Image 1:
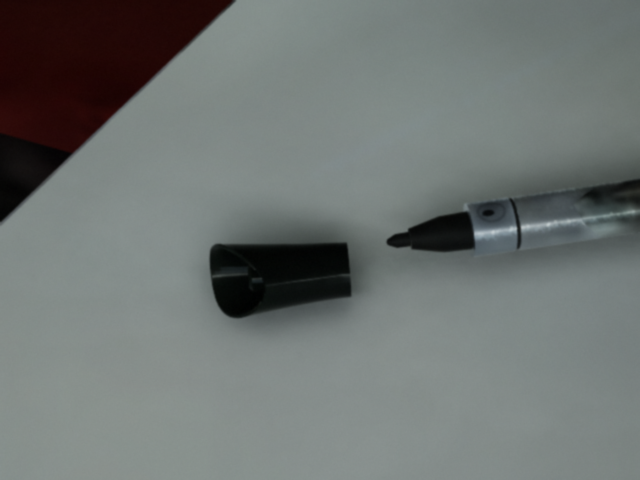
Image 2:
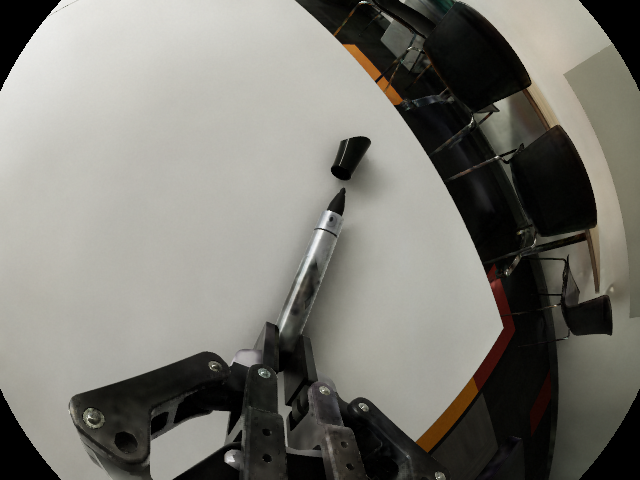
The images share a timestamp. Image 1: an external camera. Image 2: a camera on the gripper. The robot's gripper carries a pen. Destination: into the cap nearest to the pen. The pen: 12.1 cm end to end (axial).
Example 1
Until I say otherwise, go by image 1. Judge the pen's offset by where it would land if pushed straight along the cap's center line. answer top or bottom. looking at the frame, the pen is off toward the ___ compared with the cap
top
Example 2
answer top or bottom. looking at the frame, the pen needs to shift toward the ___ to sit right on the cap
bottom
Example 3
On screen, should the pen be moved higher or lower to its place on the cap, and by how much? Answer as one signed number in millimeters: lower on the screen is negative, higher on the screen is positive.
-6.9 mm
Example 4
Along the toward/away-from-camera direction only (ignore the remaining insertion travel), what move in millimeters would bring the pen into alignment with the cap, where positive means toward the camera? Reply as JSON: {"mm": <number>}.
{"mm": 2.3}
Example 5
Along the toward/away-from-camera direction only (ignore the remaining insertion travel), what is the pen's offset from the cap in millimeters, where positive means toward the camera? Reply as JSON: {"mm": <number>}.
{"mm": -2.3}
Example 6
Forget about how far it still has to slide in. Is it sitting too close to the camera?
No
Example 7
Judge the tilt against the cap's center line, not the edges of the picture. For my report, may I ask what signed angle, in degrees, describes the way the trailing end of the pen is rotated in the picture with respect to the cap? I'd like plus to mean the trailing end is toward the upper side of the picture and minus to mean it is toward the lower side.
+4°
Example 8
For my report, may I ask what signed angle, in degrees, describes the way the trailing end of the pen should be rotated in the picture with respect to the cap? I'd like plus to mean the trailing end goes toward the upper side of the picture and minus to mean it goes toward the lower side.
-4°
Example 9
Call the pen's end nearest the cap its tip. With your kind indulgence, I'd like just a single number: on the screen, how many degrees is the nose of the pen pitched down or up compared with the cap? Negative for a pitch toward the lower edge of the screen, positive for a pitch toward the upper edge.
-4°
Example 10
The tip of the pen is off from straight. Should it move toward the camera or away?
away
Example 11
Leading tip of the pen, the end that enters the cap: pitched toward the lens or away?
Toward the lens
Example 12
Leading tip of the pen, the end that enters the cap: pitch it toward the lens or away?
Away
